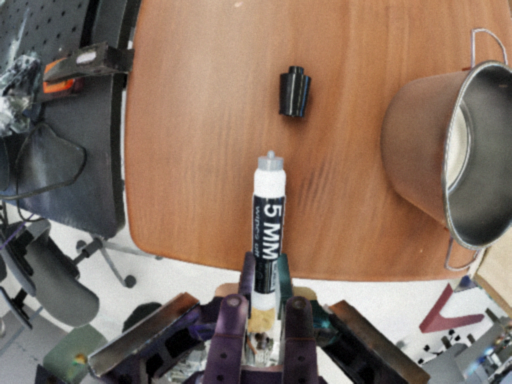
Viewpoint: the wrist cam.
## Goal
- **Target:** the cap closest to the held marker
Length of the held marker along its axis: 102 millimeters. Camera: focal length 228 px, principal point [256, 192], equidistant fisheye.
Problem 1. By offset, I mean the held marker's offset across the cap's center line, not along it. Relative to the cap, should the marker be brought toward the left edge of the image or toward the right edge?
It should be brought toward the right edge.
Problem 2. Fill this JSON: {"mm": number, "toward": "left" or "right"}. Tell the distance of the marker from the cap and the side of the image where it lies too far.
{"mm": 8.7, "toward": "left"}
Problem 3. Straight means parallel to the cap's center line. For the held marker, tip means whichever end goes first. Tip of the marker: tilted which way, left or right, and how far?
4° to the left
